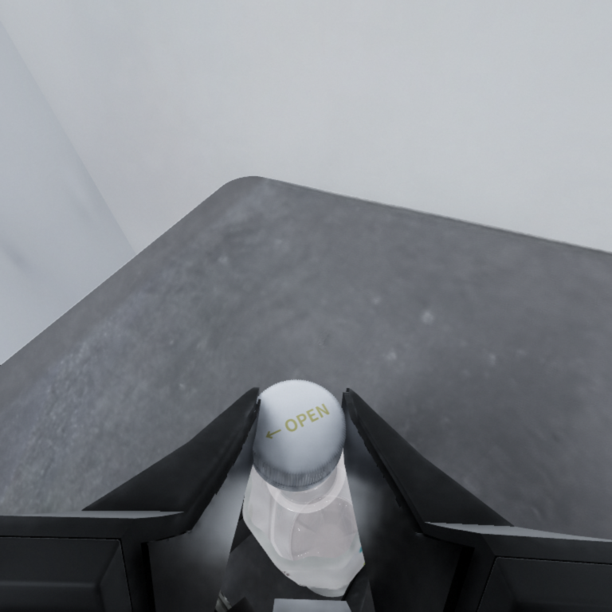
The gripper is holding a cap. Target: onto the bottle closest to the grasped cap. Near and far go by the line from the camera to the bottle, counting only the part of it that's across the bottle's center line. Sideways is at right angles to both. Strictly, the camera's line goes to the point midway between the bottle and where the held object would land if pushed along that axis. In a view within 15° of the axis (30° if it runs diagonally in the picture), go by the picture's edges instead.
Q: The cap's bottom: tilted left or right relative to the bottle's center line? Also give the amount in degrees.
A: 10° left
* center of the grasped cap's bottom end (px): (295, 442)
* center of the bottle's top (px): (301, 454)
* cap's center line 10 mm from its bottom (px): (296, 428)
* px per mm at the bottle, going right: 2.9
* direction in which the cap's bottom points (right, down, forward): [-0.06, 0.69, 0.72]
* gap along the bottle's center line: 12.5 mm
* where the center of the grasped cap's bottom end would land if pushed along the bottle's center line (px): (299, 455)
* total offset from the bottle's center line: 0.6 mm
